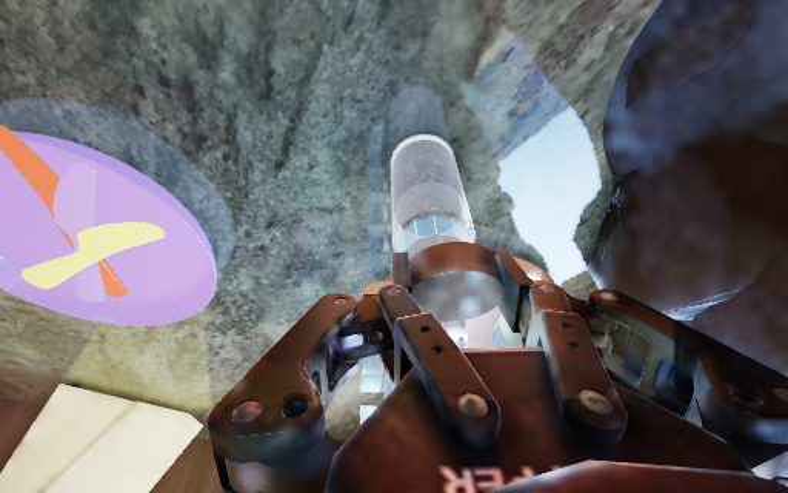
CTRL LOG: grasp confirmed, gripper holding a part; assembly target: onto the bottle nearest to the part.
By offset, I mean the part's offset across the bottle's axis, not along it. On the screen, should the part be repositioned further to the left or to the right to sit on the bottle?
It should be repositioned further to the left.
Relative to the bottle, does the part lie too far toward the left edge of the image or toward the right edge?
It lies too far toward the right edge.
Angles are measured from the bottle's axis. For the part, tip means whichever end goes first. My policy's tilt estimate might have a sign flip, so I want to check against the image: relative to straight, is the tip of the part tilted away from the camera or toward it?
The tip is tilted toward the camera.
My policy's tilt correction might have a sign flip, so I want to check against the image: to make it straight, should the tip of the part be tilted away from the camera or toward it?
The tip should be tilted away from the camera.
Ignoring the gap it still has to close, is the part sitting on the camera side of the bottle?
Yes
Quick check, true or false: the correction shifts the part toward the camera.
False
